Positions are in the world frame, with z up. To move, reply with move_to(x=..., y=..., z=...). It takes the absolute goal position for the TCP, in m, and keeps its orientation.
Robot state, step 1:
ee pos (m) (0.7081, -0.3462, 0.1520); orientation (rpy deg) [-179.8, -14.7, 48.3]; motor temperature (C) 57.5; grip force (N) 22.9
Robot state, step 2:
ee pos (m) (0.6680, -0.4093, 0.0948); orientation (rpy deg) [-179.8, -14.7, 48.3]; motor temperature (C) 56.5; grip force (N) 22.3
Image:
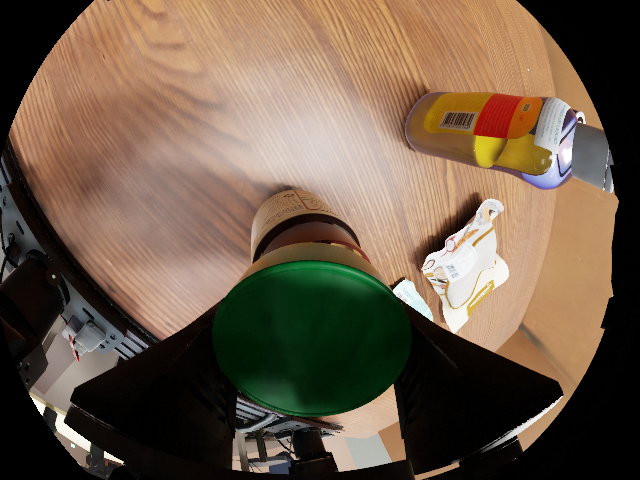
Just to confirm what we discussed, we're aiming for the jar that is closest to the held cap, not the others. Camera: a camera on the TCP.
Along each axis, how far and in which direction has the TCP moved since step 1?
(-0.0401, -0.0631, -0.0572)
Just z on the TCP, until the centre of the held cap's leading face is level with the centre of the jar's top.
move_to(x=0.6680, y=-0.4093, z=0.0716)
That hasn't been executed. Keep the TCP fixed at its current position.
move_to(x=0.6680, y=-0.4093, z=0.0948)
